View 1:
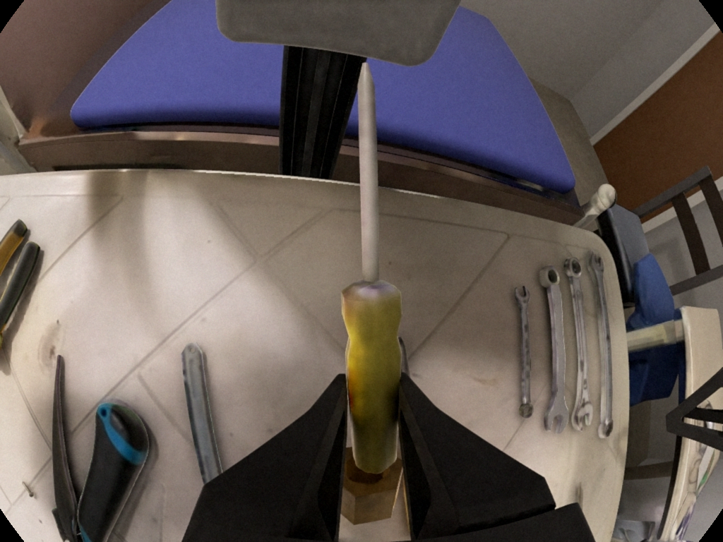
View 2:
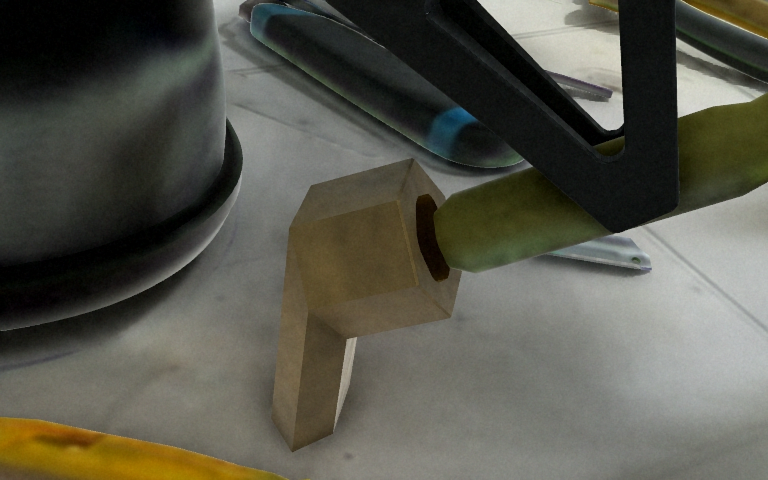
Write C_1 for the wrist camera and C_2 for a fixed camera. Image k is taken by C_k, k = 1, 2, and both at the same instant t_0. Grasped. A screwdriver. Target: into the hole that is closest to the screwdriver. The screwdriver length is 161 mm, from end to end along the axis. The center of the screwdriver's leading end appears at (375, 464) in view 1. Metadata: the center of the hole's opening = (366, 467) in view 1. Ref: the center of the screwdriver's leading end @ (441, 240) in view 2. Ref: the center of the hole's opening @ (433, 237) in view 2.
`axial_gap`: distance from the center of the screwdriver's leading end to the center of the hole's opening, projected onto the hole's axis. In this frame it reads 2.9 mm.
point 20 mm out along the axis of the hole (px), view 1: (369, 439)
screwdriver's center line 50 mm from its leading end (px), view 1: (374, 382)
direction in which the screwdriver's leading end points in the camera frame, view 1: [0.03, 0.97, 0.26]
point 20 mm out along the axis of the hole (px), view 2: (516, 217)
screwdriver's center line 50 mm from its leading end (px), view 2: (663, 172)
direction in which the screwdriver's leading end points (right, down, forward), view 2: [-0.91, 0.28, 0.32]
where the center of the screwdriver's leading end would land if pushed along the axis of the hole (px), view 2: (429, 243)
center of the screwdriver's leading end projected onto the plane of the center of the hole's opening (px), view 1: (374, 467)
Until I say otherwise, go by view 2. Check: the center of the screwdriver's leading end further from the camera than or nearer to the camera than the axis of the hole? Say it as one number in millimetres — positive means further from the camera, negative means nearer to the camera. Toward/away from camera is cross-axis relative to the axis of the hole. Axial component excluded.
-3.5
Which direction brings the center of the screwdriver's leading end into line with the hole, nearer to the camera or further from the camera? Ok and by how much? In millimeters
further, 3.5 mm
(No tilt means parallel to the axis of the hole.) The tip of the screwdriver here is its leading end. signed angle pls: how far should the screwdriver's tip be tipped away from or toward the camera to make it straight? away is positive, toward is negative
+3°
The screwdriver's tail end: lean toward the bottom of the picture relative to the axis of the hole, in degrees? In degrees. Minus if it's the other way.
-4
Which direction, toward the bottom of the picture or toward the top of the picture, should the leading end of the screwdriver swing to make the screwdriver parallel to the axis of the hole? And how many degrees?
up, 4°
